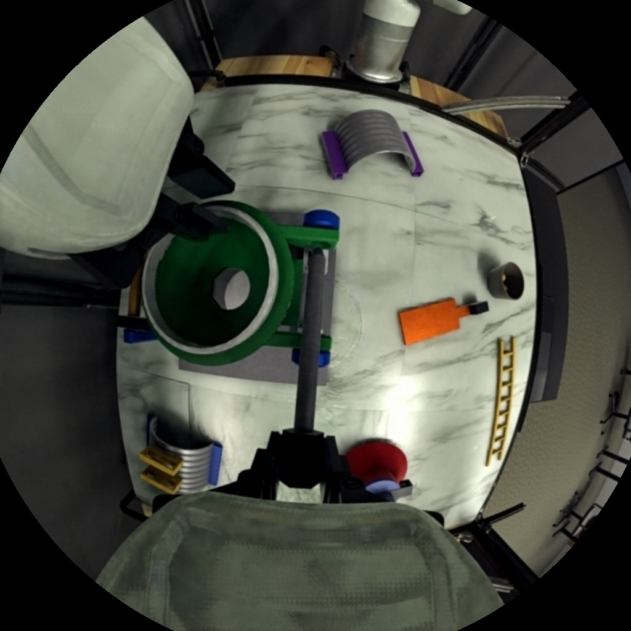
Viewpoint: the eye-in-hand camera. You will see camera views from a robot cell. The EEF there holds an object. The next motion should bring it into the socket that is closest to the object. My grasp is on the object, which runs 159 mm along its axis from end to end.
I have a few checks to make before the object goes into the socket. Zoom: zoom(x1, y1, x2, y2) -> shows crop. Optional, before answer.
zoom(260, 190, 360, 290)
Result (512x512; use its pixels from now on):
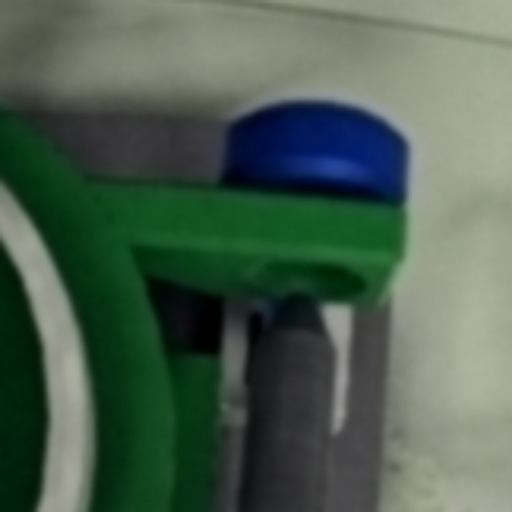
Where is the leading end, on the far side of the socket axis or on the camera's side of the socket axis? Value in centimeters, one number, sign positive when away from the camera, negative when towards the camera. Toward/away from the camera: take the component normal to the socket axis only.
-0.19
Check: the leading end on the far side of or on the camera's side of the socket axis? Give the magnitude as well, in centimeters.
Camera's side, 0.19 cm
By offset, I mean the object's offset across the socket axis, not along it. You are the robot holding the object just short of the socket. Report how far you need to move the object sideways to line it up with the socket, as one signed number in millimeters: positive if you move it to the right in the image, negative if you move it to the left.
+0.7 mm
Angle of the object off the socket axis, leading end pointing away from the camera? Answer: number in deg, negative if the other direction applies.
17
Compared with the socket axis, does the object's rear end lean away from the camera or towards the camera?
Towards
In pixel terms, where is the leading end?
[300, 298]
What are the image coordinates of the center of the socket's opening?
[306, 280]
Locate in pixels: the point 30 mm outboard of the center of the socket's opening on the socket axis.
[290, 480]
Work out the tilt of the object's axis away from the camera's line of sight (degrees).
56 degrees
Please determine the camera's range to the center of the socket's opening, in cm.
18.0 cm
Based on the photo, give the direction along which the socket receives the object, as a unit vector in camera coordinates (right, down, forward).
[0.08, -1.00, 0.02]
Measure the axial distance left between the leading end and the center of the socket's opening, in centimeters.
0.35 cm
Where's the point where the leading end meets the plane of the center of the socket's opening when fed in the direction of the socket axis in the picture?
[301, 275]
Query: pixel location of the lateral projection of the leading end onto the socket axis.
[304, 302]
